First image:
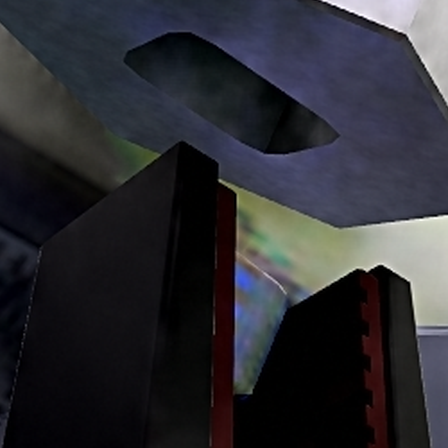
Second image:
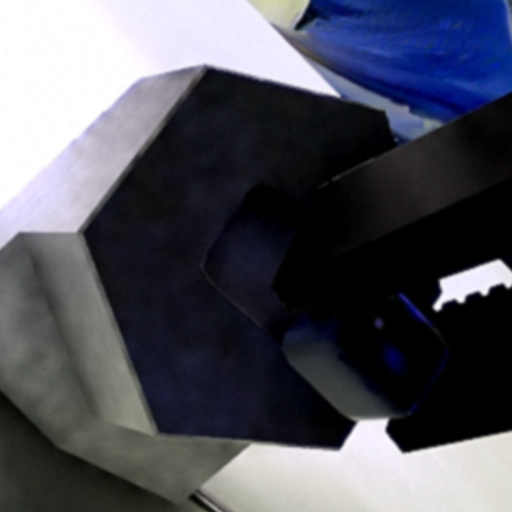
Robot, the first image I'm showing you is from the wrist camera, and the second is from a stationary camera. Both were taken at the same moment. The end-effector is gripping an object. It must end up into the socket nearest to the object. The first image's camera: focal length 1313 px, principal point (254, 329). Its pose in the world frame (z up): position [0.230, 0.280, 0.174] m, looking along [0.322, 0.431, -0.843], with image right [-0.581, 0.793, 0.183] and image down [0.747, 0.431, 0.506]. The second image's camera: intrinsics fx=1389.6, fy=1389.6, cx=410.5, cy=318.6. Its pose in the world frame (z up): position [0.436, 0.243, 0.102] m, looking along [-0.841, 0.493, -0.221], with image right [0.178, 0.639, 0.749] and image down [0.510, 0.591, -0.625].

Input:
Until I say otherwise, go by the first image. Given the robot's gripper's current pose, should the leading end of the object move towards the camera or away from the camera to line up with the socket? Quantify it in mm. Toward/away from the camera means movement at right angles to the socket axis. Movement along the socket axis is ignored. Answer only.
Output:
towards, 11.0 mm
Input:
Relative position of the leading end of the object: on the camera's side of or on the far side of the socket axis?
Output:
far side
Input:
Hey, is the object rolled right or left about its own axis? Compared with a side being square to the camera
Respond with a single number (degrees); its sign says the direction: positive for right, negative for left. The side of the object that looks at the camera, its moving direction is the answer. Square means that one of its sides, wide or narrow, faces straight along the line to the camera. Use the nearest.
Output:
29
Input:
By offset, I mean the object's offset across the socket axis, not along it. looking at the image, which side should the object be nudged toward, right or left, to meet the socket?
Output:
left
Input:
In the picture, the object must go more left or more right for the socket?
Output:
More left
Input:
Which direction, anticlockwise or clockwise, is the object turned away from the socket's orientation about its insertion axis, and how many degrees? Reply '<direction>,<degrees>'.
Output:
clockwise,5
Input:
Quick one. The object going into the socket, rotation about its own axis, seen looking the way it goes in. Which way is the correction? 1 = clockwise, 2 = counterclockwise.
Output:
2
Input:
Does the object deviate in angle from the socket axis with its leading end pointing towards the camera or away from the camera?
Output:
away
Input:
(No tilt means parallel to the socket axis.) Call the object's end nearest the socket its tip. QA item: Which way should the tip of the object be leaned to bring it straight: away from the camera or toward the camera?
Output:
The tip should be leaned 9° toward the camera.
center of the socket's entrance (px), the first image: (229, 97)
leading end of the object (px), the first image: (210, 261)
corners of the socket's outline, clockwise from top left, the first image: (111, 58), (185, 24), (352, 139), (266, 158)
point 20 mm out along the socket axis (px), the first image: (150, 268)
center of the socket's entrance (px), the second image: (276, 265)
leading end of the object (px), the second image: (337, 353)
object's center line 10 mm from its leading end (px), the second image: (377, 347)
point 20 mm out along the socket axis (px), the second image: (347, 268)
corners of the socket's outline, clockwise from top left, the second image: (260, 172), (356, 262), (293, 355), (191, 267)
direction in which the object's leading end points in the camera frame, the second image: [-0.59, 0.10, 0.80]
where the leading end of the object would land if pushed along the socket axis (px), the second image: (289, 346)
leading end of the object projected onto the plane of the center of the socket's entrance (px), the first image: (259, 151)
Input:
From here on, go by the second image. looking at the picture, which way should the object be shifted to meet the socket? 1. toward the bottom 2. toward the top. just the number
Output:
2
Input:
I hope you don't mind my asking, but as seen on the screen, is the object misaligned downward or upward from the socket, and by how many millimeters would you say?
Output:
Downward, 11.7 mm
